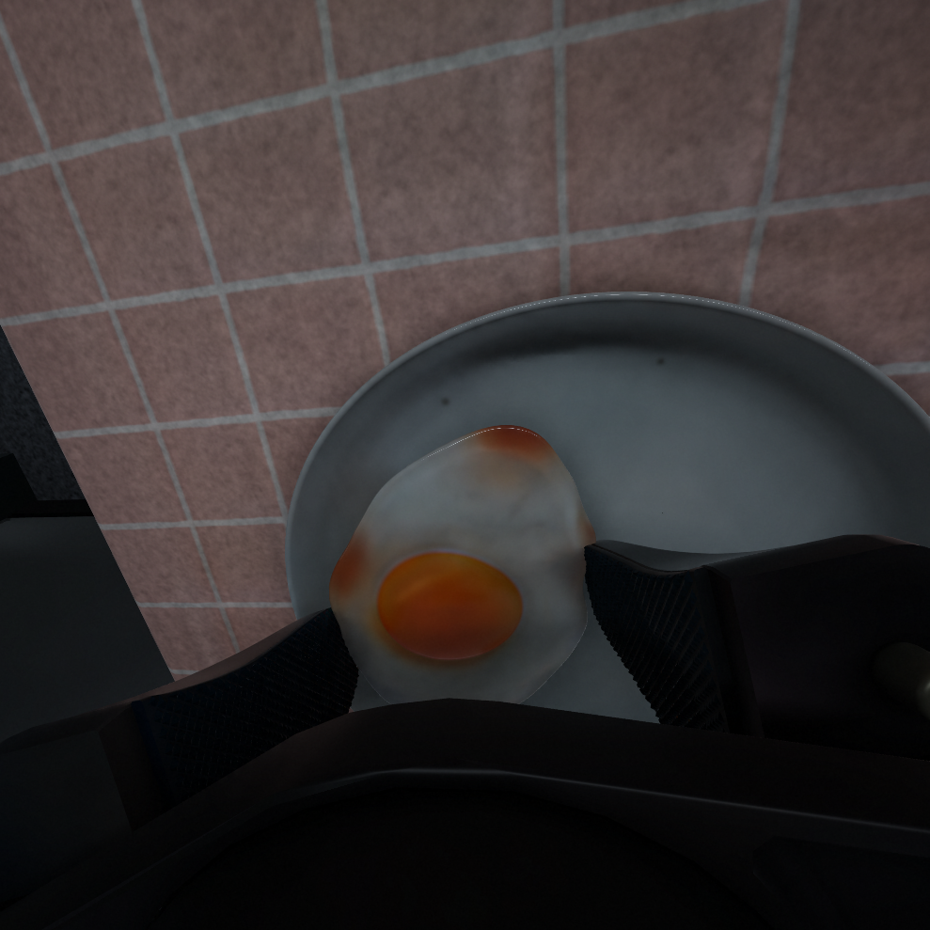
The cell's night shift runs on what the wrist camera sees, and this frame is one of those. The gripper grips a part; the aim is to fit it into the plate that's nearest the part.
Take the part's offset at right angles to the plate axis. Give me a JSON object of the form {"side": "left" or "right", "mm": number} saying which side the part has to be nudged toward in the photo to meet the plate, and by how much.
{"side": "right", "mm": 31.9}
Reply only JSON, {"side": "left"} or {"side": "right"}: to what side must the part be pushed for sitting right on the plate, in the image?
{"side": "right"}
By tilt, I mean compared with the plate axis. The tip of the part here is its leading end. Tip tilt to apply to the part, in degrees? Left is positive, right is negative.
-13°
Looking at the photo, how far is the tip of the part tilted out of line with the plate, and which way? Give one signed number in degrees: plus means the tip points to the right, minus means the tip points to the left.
-13°
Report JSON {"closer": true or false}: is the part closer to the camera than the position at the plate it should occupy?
{"closer": true}
